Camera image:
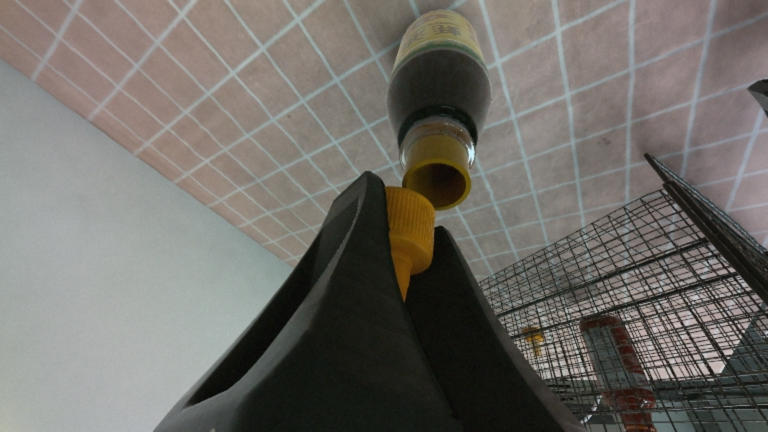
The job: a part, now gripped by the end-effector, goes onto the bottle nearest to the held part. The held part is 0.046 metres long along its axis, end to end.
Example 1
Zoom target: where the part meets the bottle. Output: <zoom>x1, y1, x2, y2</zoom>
<zoom>250, 80, 470, 300</zoom>
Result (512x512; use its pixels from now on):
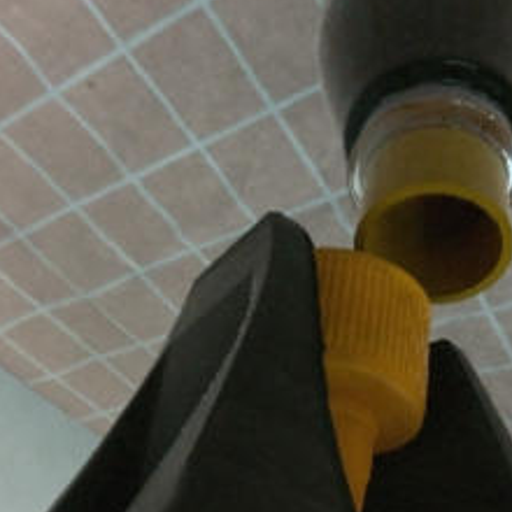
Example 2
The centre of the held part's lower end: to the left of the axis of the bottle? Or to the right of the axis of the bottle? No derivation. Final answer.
Left
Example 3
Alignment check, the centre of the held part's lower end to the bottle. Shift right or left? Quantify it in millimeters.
Right, 15 mm
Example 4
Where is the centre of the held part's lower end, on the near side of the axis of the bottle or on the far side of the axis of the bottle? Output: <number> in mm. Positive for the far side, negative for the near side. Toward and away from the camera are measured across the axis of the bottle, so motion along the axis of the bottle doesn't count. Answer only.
9
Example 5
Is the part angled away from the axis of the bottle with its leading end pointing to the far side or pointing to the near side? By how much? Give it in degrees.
Near side, 6°
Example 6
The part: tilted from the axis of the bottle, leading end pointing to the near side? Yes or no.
Yes
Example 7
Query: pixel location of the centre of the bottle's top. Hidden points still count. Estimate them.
(432, 249)
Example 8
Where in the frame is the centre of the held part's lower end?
(336, 310)
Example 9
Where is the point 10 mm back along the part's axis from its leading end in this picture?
(329, 360)
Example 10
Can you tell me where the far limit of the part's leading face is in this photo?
(336, 362)
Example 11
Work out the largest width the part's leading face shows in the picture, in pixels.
189 px
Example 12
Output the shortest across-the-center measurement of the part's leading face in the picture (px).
116 px
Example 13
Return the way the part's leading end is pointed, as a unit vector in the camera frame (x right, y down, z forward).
[0.13, -0.79, 0.60]
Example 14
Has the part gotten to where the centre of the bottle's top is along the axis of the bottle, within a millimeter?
No
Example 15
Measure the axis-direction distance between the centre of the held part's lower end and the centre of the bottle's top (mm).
6 mm
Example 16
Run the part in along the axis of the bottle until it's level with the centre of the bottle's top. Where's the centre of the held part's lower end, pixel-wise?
(340, 283)
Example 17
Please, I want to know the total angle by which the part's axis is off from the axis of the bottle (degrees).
6°
